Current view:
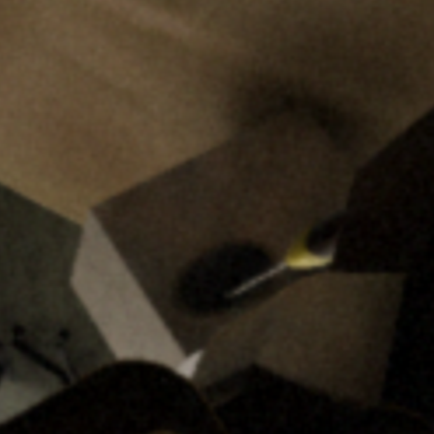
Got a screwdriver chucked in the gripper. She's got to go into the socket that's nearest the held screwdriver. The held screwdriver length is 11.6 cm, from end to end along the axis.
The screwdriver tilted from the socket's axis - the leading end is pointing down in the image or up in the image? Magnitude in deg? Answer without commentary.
up, 1.1 deg

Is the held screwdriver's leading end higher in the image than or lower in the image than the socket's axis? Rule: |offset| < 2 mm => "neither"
lower

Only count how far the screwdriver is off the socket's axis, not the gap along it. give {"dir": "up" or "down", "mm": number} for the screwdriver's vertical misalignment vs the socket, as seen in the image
{"dir": "down", "mm": 6}
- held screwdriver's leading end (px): (222, 297)
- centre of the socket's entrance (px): (225, 277)
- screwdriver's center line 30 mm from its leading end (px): (315, 246)
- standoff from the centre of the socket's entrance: 7 mm
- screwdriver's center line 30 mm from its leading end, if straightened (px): (272, 234)
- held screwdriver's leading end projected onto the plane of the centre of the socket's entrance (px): (213, 307)
